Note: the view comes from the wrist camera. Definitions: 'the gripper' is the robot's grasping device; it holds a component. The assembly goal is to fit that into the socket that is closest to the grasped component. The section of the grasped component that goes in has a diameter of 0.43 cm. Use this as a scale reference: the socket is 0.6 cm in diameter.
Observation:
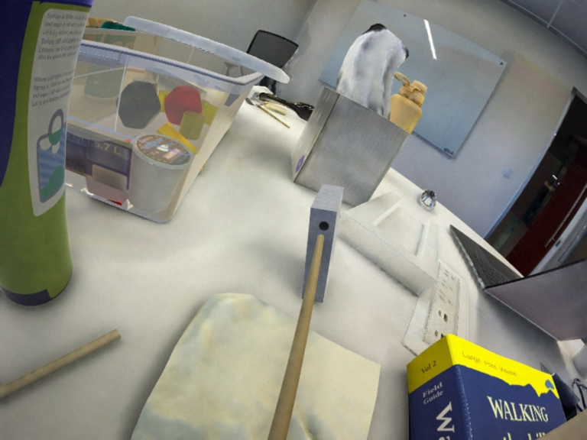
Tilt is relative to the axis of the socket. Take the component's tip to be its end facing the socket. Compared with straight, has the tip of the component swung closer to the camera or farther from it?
closer
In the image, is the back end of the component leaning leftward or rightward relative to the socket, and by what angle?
Rightward, 5°
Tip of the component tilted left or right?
Left
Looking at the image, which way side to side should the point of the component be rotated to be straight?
Right
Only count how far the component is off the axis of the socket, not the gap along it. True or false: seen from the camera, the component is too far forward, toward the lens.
False
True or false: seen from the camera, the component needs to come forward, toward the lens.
True
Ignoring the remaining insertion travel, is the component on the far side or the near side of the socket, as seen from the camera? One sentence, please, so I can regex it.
It is on the far side.
